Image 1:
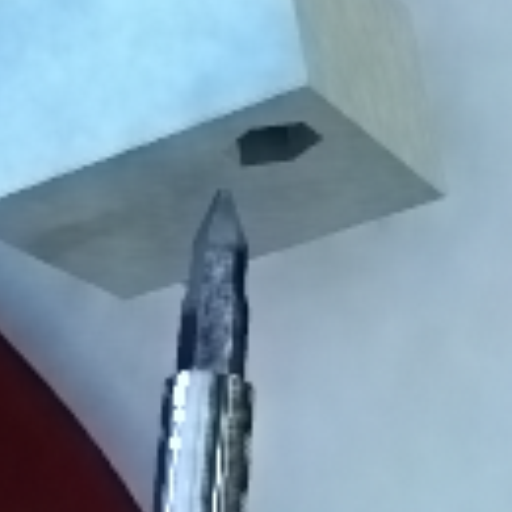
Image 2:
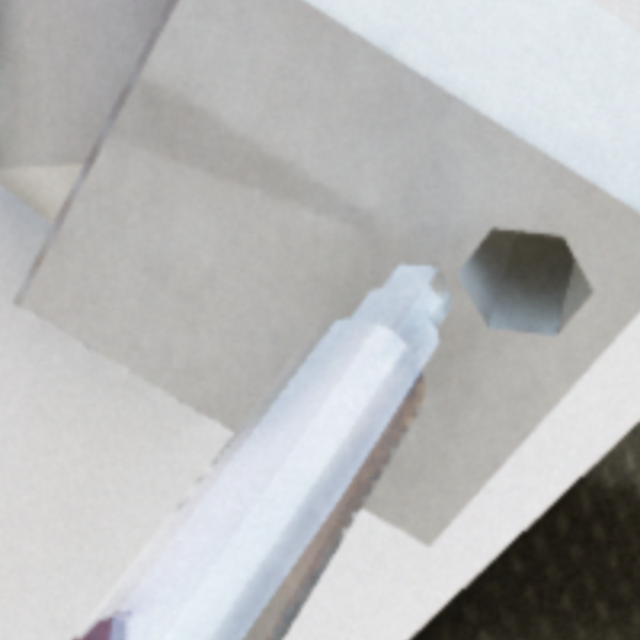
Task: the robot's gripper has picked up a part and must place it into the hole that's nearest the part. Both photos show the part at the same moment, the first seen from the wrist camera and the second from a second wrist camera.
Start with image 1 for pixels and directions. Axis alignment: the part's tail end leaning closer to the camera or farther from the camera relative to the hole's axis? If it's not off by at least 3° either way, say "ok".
closer
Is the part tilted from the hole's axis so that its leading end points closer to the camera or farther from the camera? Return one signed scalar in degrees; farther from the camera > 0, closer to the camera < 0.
5.2
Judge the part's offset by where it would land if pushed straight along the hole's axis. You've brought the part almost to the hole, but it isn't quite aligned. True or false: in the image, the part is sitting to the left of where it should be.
True
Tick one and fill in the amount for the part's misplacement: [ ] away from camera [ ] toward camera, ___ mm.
Away from camera, 4 mm
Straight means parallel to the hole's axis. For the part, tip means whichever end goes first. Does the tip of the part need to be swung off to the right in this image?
No.
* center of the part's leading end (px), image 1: (224, 191)
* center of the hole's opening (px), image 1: (271, 144)
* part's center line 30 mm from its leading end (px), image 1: (203, 467)
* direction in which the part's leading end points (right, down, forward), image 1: [0.11, -0.92, 0.38]
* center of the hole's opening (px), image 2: (524, 283)
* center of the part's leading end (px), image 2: (434, 271)
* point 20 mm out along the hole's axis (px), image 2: (480, 443)
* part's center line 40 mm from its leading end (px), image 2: (274, 505)
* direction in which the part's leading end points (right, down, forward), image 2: [0.34, -0.52, 0.79]
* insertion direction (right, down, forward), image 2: [0.27, -0.70, 0.66]
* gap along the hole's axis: 2 mm
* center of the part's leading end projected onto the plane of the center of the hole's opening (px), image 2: (440, 253)
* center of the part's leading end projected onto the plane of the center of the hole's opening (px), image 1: (220, 170)
